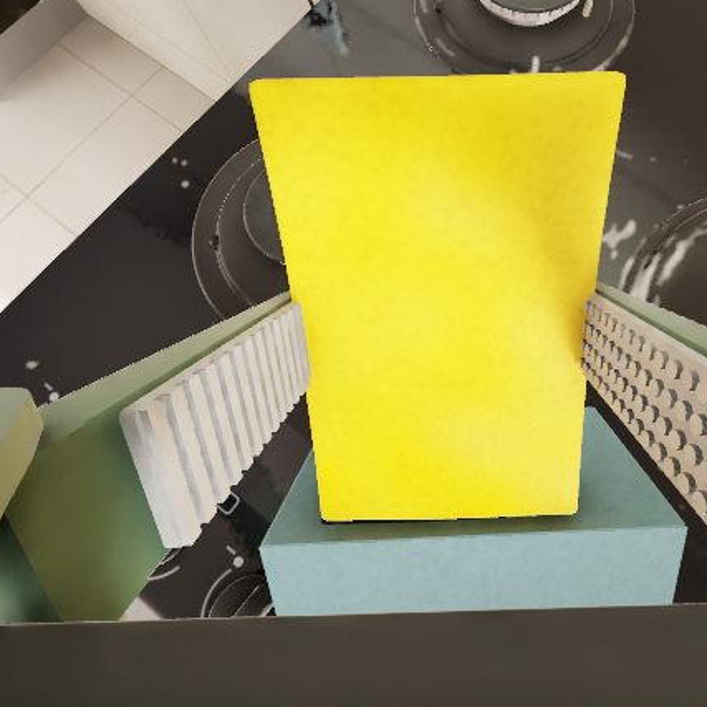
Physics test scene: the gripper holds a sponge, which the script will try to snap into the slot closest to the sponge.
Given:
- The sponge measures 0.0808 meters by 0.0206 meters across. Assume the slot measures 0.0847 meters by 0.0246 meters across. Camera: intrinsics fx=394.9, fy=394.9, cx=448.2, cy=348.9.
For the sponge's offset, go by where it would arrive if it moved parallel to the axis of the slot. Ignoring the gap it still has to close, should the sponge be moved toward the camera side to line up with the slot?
No
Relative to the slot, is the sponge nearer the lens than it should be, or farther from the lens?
Nearer
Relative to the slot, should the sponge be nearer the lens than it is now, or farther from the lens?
Farther
